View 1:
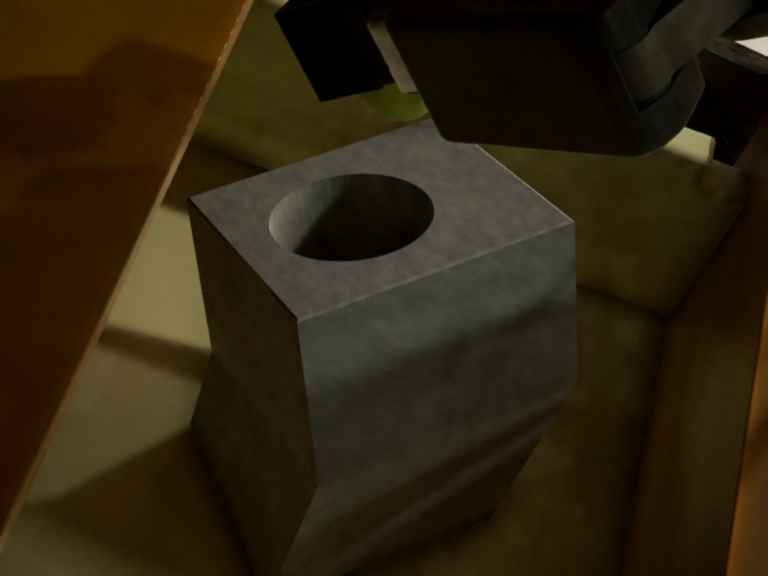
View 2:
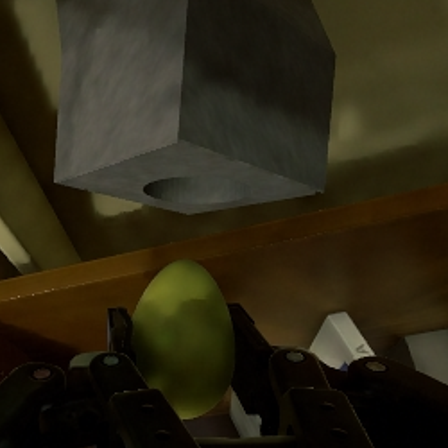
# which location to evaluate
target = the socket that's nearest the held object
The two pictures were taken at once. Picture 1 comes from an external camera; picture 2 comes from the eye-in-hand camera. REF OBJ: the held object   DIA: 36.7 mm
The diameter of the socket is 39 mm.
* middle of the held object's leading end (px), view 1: (404, 116)
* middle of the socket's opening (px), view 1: (351, 215)
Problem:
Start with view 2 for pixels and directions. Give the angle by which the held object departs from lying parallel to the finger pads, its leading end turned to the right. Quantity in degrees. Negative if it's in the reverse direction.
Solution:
4
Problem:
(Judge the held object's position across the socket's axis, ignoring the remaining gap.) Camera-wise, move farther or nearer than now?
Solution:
Farther
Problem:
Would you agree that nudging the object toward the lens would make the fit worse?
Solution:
Yes
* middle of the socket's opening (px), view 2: (196, 191)
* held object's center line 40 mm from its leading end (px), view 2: (177, 377)
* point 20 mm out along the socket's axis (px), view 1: (343, 141)
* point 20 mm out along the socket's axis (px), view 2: (192, 246)
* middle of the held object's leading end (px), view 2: (185, 259)
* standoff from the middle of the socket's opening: 26 mm
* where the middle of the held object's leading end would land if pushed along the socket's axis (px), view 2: (191, 180)
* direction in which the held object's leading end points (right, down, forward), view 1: [0.08, 0.82, 0.57]
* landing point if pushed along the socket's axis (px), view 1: (412, 216)
